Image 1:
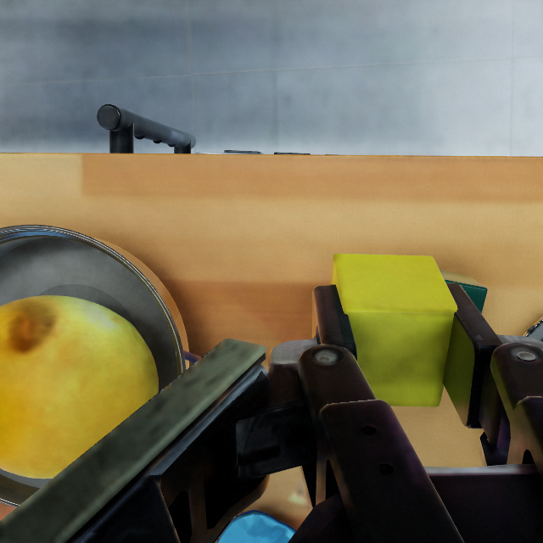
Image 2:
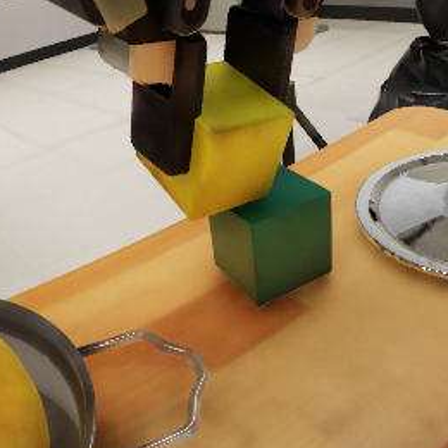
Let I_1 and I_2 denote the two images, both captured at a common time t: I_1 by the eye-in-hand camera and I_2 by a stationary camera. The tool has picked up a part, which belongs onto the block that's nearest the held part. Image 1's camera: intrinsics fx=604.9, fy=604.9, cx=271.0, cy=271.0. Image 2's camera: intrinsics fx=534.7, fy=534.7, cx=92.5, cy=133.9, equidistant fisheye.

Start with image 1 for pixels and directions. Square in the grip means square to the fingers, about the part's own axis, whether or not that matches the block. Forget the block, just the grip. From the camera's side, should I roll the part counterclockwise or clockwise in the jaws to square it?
counterclockwise
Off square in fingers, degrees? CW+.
+3°
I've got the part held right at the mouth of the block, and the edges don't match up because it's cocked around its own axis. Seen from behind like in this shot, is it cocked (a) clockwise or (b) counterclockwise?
b
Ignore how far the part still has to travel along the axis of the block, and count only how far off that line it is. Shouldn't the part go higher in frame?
No
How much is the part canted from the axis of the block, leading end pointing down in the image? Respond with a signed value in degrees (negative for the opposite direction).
-23
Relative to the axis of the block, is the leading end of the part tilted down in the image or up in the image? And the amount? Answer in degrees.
23° up
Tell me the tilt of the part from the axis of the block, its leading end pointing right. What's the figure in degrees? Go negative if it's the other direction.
-6
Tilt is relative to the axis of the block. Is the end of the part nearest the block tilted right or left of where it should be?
left
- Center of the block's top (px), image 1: [429, 325]
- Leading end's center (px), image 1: [376, 299]
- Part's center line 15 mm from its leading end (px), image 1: [385, 329]
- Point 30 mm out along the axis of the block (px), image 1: [447, 351]
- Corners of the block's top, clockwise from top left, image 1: [393, 268], [489, 288], [465, 381], [371, 360]
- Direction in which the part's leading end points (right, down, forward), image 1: [-0.01, -0.51, 0.86]
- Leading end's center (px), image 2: [201, 175]
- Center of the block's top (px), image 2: [266, 189]
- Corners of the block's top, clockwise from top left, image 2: [202, 188], [277, 161], [333, 190], [251, 225]
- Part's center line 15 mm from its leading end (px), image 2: [211, 134]
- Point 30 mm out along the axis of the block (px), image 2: [256, 96]
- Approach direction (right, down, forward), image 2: [0.21, 0.93, 0.31]
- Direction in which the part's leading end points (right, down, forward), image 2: [-0.08, 0.81, 0.58]
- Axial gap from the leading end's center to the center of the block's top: 8.9 mm
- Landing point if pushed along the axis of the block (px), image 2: [204, 202]
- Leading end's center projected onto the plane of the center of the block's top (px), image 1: [374, 294]
